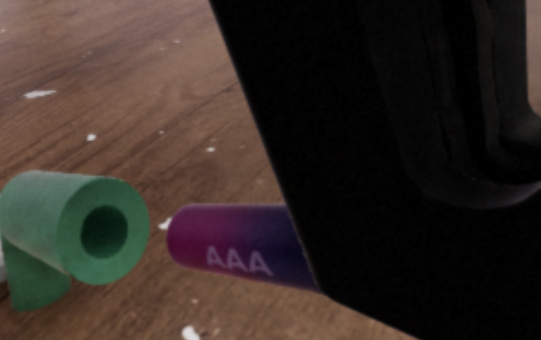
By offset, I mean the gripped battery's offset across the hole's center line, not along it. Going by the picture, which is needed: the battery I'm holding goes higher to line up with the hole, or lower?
lower
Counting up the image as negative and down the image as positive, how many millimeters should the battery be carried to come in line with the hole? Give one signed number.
+3.4 mm
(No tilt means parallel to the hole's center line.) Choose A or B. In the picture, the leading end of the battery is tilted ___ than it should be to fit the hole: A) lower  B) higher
A
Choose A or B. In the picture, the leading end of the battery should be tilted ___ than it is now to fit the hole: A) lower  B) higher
B
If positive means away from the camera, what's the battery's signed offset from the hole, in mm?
-1.0 mm
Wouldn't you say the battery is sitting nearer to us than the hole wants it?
Yes
